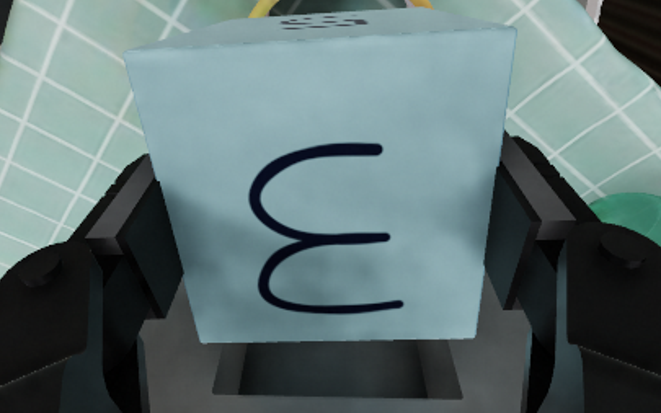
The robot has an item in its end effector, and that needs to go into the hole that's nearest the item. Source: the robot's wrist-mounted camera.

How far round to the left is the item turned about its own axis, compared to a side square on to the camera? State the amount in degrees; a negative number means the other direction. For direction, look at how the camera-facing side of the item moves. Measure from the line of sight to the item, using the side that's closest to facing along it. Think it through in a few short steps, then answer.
Across its leading end, its midline runs from (235, 250) to (438, 244)
Square to the camera, that would run from (234, 253) to (437, 241)
So it's rolled about 2° to the left
Final answer: +2
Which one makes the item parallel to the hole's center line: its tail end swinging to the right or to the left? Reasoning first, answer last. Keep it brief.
Leading end at (335, 247)
50 mm back along its center line: (326, 94)
If it were straight, that would be at (341, 106)
The difference has a component of 17.1 px to the left
At about 3.9 px/mm, that's 17.1 / 3.9 = 4.4 mm
Its tail end leans asin(4.4 / 50) = 5° that way, so its leading end points to the right
Final answer: right
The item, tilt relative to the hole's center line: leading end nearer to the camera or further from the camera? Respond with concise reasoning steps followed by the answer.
If it were straight, the item would be seen about 42° from end-on
It's seen about 52° from end-on
Its tail end leans 52 - 42 = 10° further from the camera, so its leading end points nearer to the camera
Final answer: nearer
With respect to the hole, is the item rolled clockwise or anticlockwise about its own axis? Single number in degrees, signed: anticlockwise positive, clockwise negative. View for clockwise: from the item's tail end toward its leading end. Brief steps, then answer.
Across its leading end, its midline runs from (235, 250) to (438, 244)
Matched to the hole, that would run from (235, 251) to (437, 243)
So it's rolled about 1° clockwise
Final answer: -1
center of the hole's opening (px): (335, 282)
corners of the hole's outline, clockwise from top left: (255, 209), (412, 212), (463, 399), (211, 394)
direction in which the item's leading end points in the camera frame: [0.06, 0.92, 0.40]
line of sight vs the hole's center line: 38°
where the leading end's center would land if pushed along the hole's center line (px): (333, 281)
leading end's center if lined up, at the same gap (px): (337, 248)
